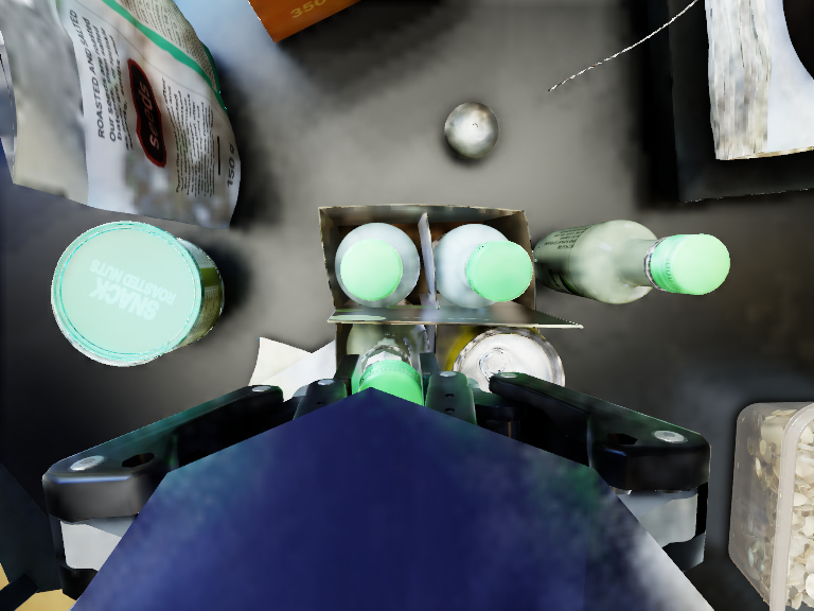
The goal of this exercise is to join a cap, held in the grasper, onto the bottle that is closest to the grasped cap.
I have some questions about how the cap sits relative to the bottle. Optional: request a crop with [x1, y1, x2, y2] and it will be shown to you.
[340, 340, 460, 460]
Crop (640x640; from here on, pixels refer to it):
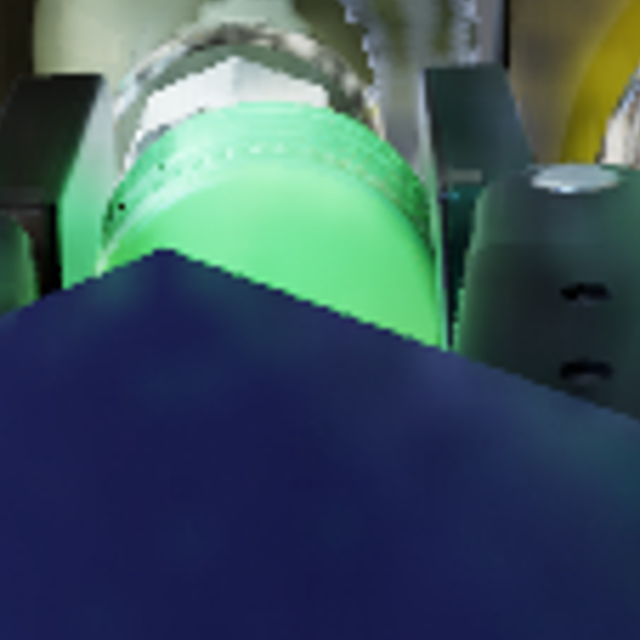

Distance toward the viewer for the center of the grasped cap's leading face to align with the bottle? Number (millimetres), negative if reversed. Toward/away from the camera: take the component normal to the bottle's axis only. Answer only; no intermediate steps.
-0.4

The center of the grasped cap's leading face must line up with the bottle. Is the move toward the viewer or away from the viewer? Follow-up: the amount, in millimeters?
Away, 0.4 mm

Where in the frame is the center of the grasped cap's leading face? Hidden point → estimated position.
(271, 266)

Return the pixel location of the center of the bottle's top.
(235, 220)

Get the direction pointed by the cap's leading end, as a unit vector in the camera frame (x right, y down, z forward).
[-0.03, -0.11, 0.99]

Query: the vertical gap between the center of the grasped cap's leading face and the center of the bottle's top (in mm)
12.8 mm

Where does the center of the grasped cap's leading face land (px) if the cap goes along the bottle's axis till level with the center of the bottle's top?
(273, 218)

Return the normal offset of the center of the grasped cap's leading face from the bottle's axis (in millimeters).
3.0 mm
